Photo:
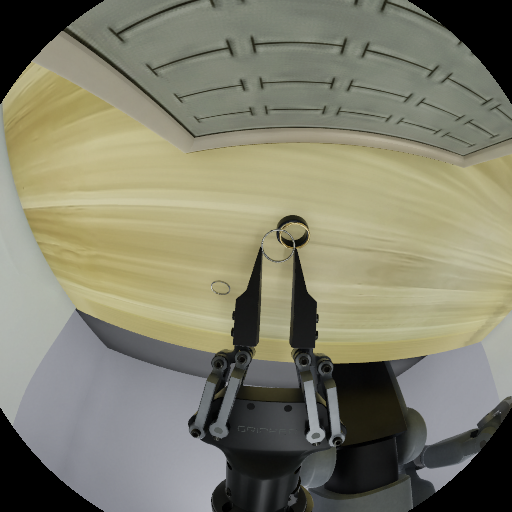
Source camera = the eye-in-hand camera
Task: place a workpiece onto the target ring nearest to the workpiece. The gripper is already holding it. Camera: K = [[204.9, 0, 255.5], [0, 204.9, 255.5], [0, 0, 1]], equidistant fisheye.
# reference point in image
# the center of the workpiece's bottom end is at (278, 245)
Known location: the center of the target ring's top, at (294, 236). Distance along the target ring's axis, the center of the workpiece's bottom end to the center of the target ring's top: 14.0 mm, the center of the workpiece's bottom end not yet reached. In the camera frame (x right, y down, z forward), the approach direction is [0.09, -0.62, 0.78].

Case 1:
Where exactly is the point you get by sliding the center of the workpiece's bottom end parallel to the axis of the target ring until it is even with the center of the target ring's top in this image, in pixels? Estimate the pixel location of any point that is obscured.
(278, 233)
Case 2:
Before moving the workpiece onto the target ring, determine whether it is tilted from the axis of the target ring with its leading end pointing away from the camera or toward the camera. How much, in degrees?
25 degrees away
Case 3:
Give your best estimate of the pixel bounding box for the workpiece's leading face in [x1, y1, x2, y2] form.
[261, 228, 294, 261]
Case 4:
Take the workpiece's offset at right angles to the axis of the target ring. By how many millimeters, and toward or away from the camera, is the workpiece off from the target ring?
3 mm toward the camera.
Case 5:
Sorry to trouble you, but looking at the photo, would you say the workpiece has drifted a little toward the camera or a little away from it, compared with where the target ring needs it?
toward
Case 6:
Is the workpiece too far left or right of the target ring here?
left
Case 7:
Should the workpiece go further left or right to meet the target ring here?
right
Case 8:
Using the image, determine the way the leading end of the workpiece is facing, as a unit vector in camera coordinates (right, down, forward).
[0.11, -0.22, 0.97]
